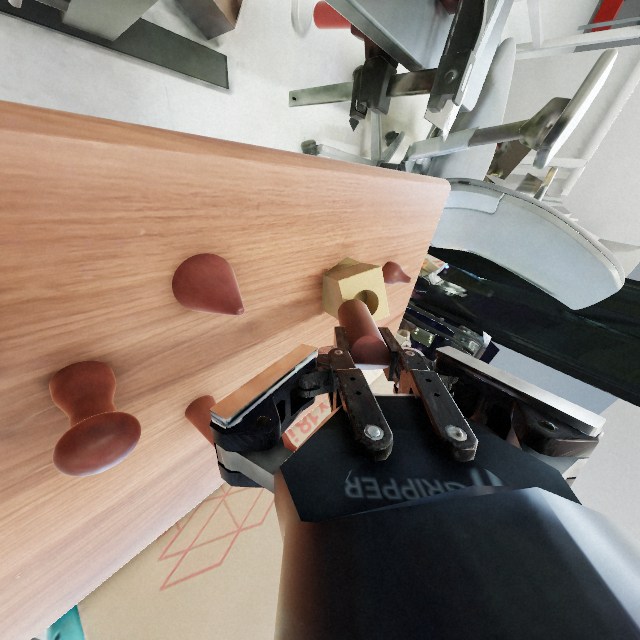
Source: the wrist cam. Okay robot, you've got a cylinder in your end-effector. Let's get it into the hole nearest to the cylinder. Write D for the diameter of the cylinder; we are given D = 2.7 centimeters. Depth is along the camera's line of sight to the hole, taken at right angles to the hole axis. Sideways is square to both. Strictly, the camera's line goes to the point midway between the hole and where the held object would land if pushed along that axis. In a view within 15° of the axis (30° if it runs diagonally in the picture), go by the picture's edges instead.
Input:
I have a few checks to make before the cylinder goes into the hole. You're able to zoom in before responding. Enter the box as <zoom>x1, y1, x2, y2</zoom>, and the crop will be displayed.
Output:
<zoom>300, 250, 450, 400</zoom>
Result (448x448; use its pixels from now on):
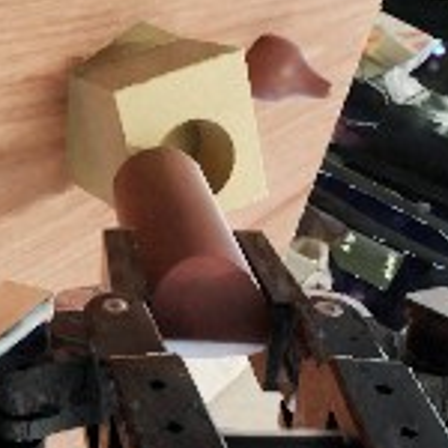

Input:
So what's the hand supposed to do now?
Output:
Tilt the cylinder's back end 14.2° up in the image and 9.4° away from the camera, pivoting on its leading end. Shift the cylinder 12.5 mm up in the image and 10.0 mm away from the camera. Then slide it straight in.

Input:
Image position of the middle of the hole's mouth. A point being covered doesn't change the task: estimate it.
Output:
[194, 162]

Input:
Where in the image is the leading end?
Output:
[157, 188]

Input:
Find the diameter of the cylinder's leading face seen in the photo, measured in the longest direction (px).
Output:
92

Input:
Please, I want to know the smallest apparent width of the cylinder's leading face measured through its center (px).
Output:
82

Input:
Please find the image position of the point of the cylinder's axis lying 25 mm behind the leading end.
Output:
[170, 227]

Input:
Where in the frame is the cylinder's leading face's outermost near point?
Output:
[121, 165]

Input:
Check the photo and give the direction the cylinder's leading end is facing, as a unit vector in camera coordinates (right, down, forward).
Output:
[0.00, -0.43, 0.90]

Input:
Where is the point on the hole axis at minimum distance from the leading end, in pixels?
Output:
[205, 168]

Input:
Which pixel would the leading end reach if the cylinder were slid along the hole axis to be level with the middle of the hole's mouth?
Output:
[148, 182]
